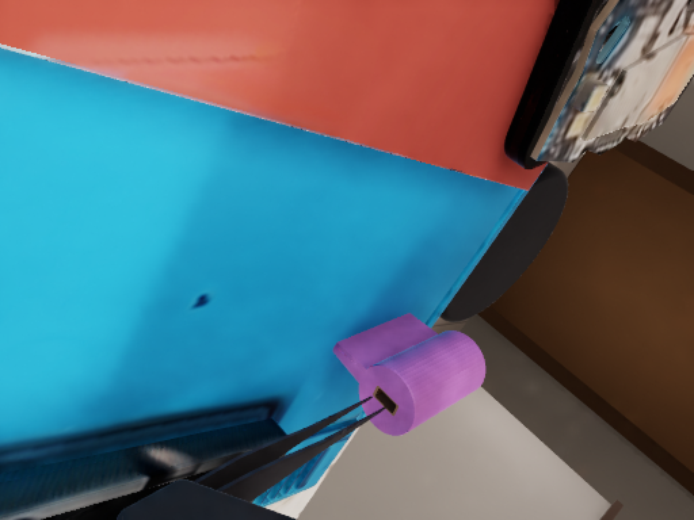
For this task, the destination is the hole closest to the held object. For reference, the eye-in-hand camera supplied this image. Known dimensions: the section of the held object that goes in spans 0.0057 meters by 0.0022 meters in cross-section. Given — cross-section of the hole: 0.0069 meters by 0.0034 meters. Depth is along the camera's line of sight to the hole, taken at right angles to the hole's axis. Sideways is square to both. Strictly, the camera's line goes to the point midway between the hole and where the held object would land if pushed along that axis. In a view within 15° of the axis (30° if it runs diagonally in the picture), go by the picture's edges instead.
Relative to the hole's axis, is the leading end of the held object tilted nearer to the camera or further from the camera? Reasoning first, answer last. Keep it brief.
Leading end at [378, 402]
50 mm back along its center line: [233, 486]
If it were straight, that would be at [220, 487]
The difference has a component of 11.2 px nearer to the camera
At about 2.37 px/mm, that's 11.2 / 2.37 = 4.7 mm
Its tail end leans asin(4.7 / 50) = 5° that way, so its leading end points further from the camera
Answer: further

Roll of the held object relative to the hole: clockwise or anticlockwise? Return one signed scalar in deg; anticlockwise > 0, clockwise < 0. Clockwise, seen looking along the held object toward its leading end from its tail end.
6

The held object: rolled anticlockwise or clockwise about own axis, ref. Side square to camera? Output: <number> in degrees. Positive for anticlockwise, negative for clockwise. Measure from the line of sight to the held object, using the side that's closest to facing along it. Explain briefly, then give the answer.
Across its leading end, its midline runs from [370, 396] to [385, 408]
Square to the camera, that would run from [373, 393] to [383, 411]
So it's rolled about 30° anticlockwise
Answer: 30

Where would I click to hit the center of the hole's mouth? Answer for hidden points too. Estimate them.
[385, 400]

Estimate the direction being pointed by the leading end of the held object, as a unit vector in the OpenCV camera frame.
[0.62, -0.17, 0.76]

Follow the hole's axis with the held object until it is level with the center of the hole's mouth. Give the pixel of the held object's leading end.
[385, 398]
